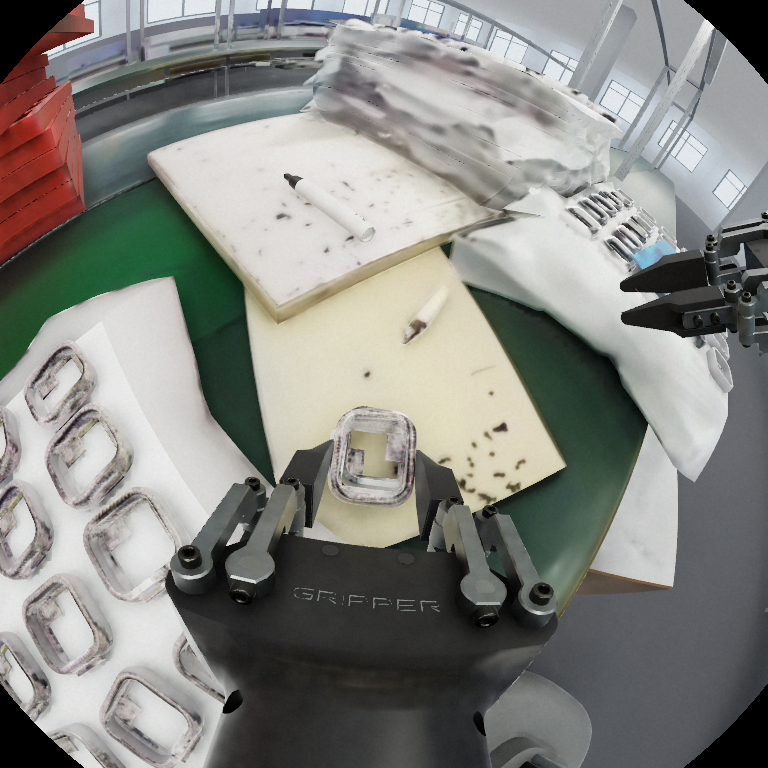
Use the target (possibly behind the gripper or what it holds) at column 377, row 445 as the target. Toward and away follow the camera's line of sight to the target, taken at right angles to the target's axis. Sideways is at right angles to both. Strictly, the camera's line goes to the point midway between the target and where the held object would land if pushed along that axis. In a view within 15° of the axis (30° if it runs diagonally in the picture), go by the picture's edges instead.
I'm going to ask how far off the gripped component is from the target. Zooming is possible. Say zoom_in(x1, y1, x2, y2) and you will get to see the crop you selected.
zoom_in(270, 360, 520, 610)
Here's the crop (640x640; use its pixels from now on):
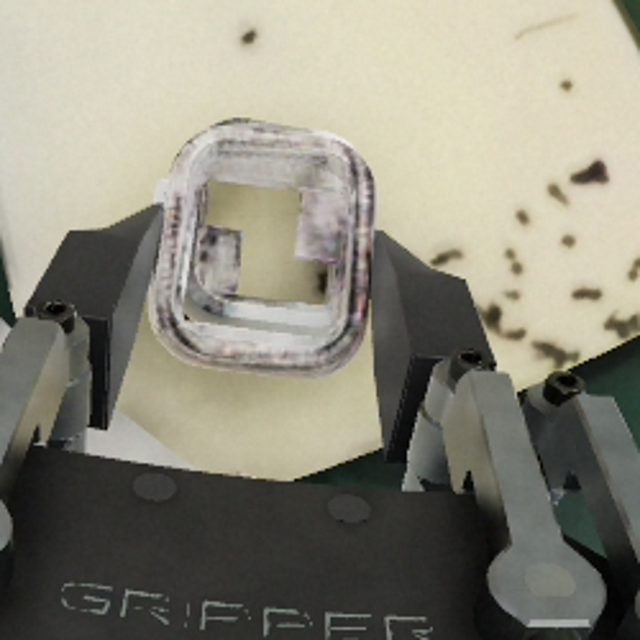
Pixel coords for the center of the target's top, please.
[276, 218]
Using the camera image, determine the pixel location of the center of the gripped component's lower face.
[263, 257]
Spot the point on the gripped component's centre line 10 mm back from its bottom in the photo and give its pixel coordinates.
[266, 243]
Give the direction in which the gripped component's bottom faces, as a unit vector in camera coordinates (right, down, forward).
[-0.09, 0.49, 0.87]
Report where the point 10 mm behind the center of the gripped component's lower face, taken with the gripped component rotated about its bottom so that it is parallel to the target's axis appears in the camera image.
[273, 243]
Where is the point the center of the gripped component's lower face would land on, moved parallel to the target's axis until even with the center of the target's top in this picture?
[255, 270]
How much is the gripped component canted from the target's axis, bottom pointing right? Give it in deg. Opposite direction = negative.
6.0
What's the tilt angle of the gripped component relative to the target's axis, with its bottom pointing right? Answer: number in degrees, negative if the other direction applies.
6.0
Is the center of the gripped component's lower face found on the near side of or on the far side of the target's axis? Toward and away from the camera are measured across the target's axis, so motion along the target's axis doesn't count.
Near side
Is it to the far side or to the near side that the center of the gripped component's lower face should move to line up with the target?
Far side
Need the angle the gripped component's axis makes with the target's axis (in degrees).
7.1
